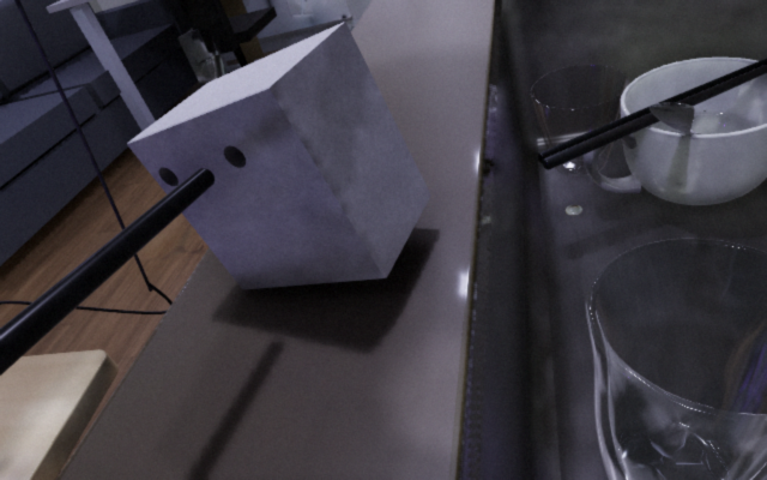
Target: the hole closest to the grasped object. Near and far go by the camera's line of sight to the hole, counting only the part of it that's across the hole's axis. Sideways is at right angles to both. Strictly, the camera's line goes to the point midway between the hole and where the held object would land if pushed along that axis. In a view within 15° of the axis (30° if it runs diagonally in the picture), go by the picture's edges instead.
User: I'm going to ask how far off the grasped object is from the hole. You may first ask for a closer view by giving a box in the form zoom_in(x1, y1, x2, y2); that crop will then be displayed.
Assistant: zoom_in(130, 80, 300, 250)
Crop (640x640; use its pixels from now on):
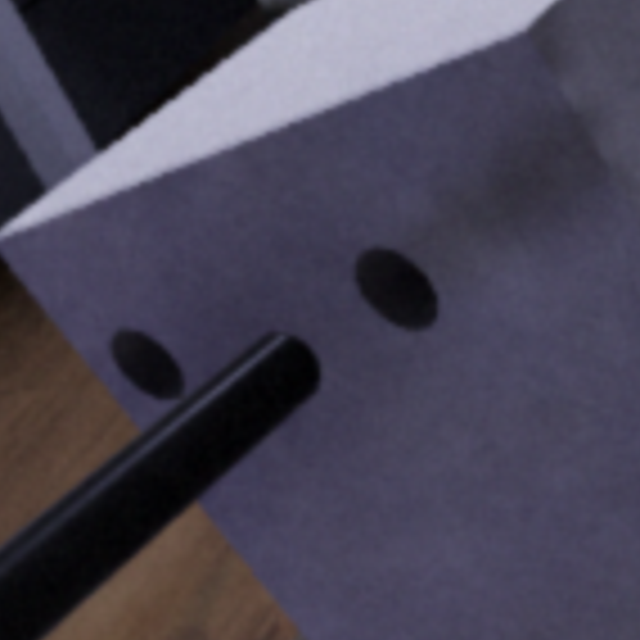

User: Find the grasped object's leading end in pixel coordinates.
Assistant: [296, 357]

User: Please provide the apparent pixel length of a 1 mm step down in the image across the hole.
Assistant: 17.3

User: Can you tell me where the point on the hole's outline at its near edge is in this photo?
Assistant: [419, 268]

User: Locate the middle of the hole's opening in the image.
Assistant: [396, 289]

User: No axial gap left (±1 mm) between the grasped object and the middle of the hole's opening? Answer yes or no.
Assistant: No

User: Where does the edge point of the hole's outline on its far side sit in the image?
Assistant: [374, 310]

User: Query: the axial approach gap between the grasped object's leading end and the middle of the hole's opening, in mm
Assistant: 4.6 mm

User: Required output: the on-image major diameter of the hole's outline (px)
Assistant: 102 px

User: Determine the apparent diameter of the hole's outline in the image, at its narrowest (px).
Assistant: 61 px

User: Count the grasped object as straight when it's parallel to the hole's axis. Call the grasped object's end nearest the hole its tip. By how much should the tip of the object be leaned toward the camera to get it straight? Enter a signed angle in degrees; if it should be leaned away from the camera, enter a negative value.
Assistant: 4°

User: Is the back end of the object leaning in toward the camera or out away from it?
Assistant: toward

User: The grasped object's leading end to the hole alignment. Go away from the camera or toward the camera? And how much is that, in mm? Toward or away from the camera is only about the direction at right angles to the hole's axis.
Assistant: Toward, 5.8 mm

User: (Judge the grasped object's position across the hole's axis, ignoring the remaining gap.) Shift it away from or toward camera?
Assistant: Toward

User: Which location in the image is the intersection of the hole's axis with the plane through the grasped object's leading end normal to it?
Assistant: [352, 331]

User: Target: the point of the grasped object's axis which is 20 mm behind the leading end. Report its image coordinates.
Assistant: [74, 547]

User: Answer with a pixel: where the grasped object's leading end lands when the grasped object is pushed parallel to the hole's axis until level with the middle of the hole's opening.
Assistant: [340, 316]

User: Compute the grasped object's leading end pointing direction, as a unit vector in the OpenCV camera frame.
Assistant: [0.36, -0.60, 0.72]

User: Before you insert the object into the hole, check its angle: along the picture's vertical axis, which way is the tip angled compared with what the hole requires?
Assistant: Down

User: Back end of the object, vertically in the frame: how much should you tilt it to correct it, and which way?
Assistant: 2°, down

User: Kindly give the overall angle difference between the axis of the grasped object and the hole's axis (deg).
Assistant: 4°
